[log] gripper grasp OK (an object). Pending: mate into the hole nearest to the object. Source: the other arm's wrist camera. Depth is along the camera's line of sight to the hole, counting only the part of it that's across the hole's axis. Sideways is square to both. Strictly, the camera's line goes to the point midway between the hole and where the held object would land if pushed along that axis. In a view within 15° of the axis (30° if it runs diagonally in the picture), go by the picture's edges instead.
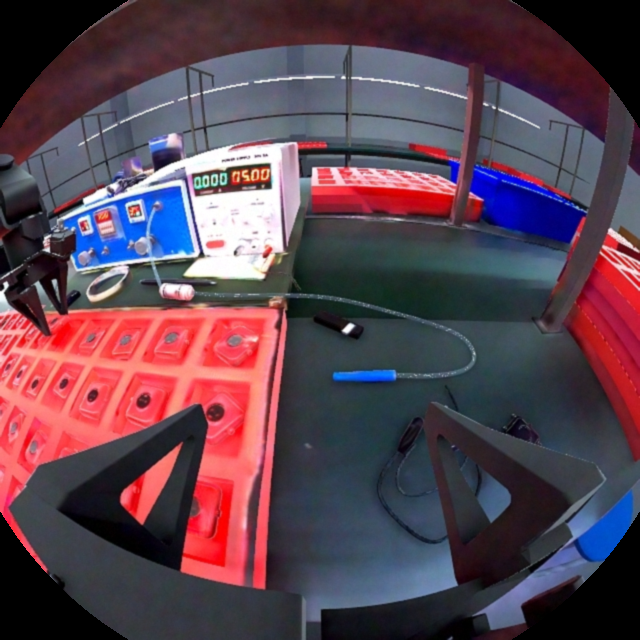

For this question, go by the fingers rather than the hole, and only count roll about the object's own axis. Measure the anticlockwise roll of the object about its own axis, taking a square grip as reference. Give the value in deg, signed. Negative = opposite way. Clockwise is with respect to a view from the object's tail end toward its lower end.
-0.1
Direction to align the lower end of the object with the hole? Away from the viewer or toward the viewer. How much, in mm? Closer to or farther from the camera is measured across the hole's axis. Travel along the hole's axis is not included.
Hard to tell from this view: somewhere between 17 mm toward and 1 mm toward. A closer look or another angle would help.
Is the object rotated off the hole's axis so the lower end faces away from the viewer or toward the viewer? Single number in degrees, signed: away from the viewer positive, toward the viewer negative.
-4.2
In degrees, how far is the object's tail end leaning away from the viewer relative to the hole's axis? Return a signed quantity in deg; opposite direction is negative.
4.2
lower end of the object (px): (57, 327)
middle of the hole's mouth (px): (64, 335)
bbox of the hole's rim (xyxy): [46, 320, 83, 352]
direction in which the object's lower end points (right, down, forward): [0.03, 0.83, 0.55]
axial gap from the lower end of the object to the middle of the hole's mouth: 15 mm
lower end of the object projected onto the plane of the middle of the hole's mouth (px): (62, 335)
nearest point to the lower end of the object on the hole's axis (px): (58, 327)
